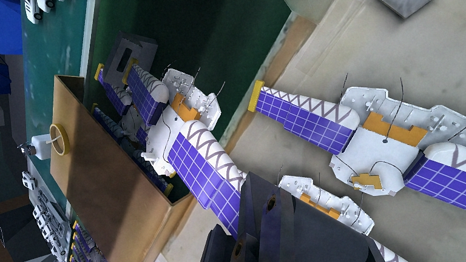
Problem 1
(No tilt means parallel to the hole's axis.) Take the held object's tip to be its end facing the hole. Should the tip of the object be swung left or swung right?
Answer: It should be swung right.

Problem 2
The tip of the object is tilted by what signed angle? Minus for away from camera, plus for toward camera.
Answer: -2.9°

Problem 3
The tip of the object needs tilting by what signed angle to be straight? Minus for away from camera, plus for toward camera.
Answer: +2.9°
